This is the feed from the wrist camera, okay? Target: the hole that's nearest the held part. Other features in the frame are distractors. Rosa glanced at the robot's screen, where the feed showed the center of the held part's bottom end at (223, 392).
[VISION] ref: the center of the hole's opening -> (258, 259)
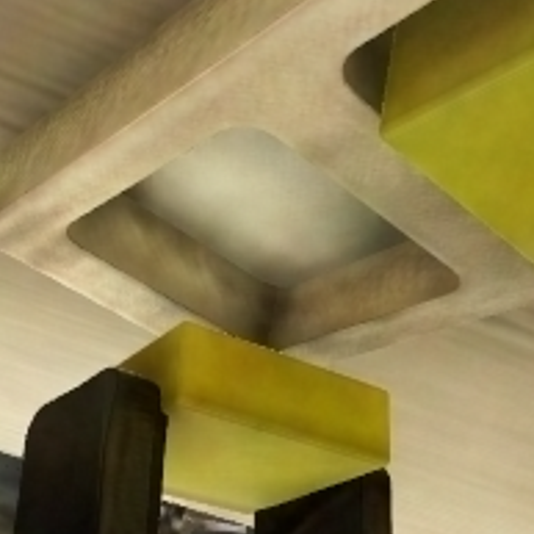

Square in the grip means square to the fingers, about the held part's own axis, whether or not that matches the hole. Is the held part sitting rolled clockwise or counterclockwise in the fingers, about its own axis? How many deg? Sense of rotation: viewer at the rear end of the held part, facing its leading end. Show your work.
Across its leading end, its midline runs from (118, 359) to (316, 421)
Square in the fingers, that would run from (124, 355) to (310, 424)
So it's rolled about 5° counterclockwise
So: Counterclockwise, 5°
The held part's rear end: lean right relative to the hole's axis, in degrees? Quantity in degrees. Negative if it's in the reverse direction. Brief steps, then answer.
Leading end at (223, 392)
10 mm back along its center line: (219, 462)
If it were straight, that would be at (209, 460)
The difference has a component of 10.4 px right
At about 7.57 px/mm, that's 10.4 / 7.57 = 1.4 mm
Its rear end leans asin(1.4 / 10) = 8° that way, so its leading end points left
So: 8
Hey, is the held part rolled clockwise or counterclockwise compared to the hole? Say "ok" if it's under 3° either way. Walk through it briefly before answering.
Across its leading end, its midline runs from (118, 359) to (316, 421)
Matched to the hole, that would run from (125, 355) to (308, 424)
So it's rolled about 6° counterclockwise
So: Counterclockwise
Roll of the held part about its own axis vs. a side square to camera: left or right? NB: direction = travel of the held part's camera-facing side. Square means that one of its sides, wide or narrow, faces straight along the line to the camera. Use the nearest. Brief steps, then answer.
Across its leading end, its midline runs from (118, 359) to (316, 421)
Square to the camera, that would run from (103, 385) to (342, 399)
So it's rolled about 33° right
So: Right
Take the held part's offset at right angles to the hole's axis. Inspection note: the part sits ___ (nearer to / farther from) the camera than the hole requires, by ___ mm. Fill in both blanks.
Farther from, 11.8 mm
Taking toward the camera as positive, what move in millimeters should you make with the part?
11.8 mm
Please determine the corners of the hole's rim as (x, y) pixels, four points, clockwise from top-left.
(54, 233), (246, 115), (474, 286), (267, 355)
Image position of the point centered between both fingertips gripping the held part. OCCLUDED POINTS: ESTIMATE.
(217, 430)
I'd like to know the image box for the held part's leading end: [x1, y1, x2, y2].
[63, 314, 393, 449]
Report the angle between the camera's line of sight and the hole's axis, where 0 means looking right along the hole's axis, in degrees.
59°
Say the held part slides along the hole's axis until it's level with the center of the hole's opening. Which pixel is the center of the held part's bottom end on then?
(243, 300)
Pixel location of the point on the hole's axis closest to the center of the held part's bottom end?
(238, 357)
